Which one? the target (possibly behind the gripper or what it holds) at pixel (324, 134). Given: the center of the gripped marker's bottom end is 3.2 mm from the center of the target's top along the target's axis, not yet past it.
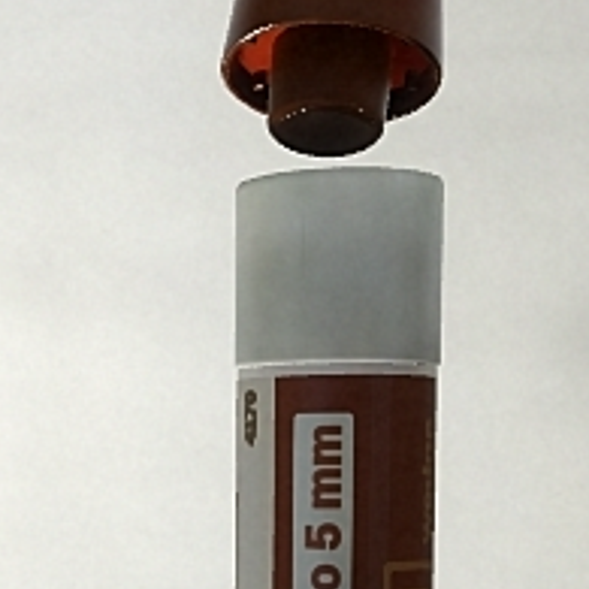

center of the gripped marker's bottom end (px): (338, 183)
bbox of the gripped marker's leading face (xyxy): [236, 165, 444, 198]
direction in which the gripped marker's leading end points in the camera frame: [0.00, -0.99, -0.10]
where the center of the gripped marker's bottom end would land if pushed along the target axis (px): (342, 148)
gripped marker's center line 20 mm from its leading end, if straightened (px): (316, 402)

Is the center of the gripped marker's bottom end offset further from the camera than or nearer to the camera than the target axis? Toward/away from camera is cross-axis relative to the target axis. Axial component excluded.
further

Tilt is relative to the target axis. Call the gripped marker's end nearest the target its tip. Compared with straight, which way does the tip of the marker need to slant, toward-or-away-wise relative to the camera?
Away from the camera

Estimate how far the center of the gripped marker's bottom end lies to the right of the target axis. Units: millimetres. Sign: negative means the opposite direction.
1.7

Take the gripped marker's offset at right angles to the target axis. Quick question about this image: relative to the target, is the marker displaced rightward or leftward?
It's displaced rightward.
